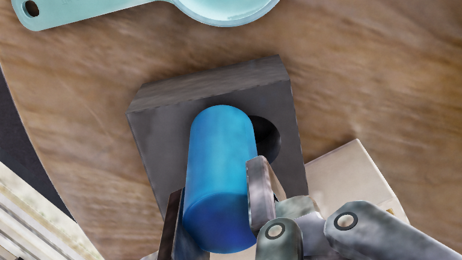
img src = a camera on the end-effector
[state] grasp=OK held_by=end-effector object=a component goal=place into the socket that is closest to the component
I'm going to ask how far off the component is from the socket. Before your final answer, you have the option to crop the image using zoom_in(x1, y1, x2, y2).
zoom_in(110, 20, 320, 230)
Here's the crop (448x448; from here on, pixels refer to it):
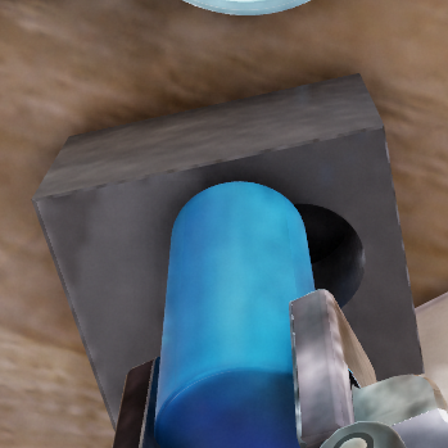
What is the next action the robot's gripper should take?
Tilt the component's tail end 6.8° toward the viewer, pivoting on its leading end. Shift the component 12.8 mm to the right and 8.0 mm away from the viewer. Then slide it straight in.
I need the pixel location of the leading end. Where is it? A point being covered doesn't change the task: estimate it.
[238, 239]
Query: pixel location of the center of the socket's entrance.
[298, 265]
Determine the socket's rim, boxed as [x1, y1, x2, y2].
[231, 203, 364, 322]
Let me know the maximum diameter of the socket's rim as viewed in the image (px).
134 px
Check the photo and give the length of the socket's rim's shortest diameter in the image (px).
119 px
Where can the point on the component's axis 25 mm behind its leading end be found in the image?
[241, 307]
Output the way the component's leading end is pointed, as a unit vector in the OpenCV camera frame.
[-0.04, -0.52, 0.85]
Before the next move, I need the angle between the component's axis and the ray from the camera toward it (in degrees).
31.8°
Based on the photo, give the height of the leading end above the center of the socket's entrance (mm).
2.1 mm
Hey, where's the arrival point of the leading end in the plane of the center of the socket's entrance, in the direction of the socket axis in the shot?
[238, 235]
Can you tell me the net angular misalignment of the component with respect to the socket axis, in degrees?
6.9°
